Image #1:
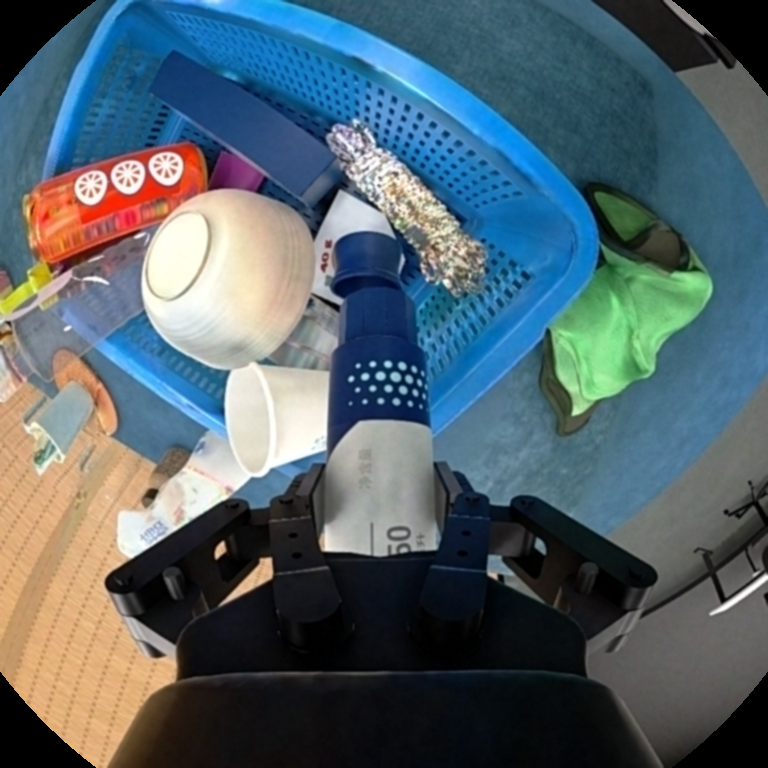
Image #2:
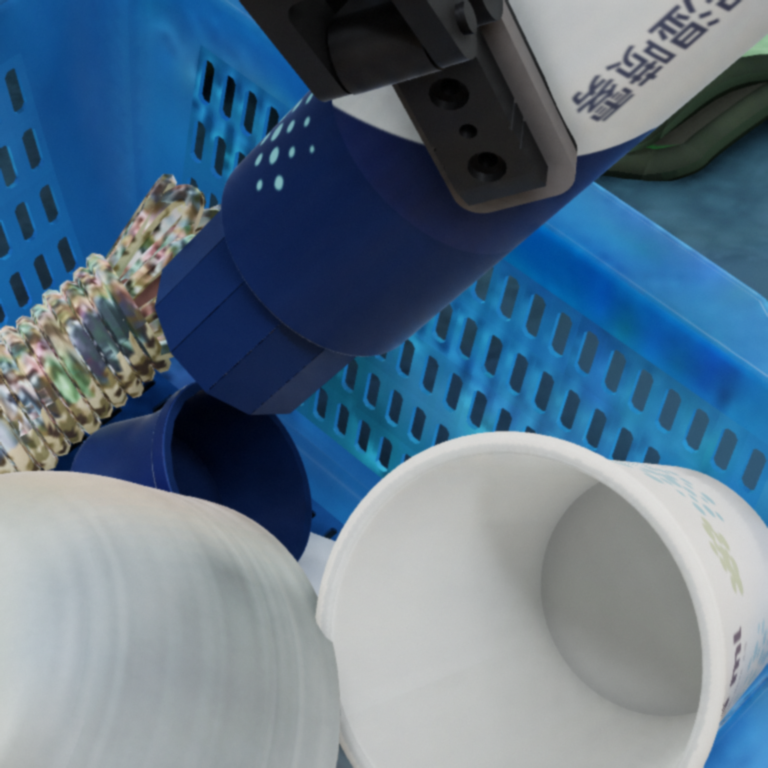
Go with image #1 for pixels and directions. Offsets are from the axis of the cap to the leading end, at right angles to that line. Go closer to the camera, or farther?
Farther.

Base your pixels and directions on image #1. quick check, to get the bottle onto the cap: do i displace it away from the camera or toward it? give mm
away from the camera, 29.9 mm

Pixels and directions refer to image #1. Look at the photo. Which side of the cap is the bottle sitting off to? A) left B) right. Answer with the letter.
B

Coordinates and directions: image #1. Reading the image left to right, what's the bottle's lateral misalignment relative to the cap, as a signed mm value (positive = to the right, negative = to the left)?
+7.6 mm

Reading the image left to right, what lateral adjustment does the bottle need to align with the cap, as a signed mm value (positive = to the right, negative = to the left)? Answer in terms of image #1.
-7.6 mm

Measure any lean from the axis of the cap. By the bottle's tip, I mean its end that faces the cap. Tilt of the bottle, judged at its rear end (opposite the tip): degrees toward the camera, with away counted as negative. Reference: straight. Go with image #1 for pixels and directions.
14°

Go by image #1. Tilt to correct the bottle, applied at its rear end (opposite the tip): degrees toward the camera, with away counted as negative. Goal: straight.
-14°
